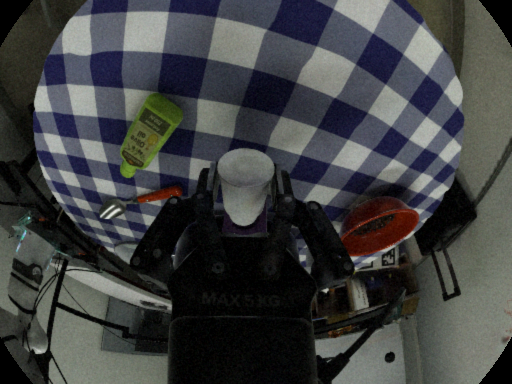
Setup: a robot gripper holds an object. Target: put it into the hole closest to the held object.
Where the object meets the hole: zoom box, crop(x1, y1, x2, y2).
crop(160, 150, 330, 320)
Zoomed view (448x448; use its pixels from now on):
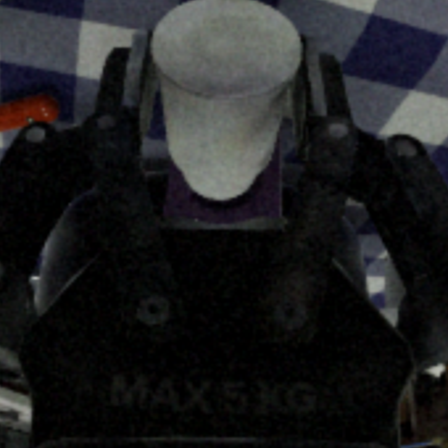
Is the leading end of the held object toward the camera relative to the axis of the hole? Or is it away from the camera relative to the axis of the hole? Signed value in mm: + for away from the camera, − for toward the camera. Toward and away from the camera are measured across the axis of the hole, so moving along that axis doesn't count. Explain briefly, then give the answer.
Leading end at (219, 171), hole at (224, 176)
Gap along the axis ≈ 36.5 mm
Pushed straight in, it lands at (229, 215)
Its miss has a component of 39.0 px toward the camera
Scale that way ≈ 1.8 px/mm
Offset = 39.0 / 1.8 = 21.7 mm
Answer: -21.7
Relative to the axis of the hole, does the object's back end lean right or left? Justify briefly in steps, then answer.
Leading end at (219, 171)
50 mm back along its center line: (224, 86)
If it were straight, that would be at (199, 86)
The difference has a component of 23.7 px right
At about 3.03 px/mm, that's 23.7 / 3.03 = 7.8 mm
Its back end leans asin(7.8 / 50) = 9° that way, so its leading end points left
Answer: Right
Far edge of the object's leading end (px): (213, 143)
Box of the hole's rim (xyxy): [185, 145, 263, 210]
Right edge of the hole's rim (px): (262, 168)
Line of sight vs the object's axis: 34°
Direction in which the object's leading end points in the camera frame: [-0.08, 0.65, 0.76]
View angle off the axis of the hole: 34°
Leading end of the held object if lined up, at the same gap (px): (213, 129)
